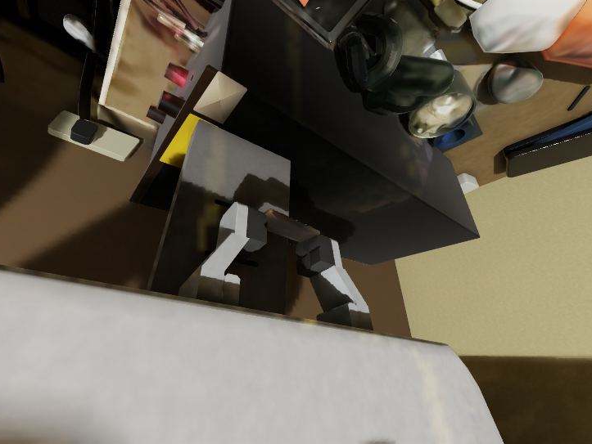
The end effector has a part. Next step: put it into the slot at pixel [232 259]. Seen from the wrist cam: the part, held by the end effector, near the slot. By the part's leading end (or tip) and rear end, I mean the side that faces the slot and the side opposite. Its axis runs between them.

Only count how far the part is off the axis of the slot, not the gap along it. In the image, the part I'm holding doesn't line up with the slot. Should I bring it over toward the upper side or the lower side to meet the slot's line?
lower
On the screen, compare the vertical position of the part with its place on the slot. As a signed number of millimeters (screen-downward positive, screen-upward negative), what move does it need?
+7.3 mm
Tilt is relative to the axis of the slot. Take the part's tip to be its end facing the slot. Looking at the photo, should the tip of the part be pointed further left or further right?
It should be pointed further right.
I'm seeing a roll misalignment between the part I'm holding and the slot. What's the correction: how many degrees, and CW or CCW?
2° CCW
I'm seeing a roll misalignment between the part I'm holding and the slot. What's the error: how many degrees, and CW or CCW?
2° CW
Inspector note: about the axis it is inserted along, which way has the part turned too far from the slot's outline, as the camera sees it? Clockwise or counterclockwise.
clockwise
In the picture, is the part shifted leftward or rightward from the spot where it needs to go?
It's shifted rightward.
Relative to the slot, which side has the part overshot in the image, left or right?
Right
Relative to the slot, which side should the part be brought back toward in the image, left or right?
Left
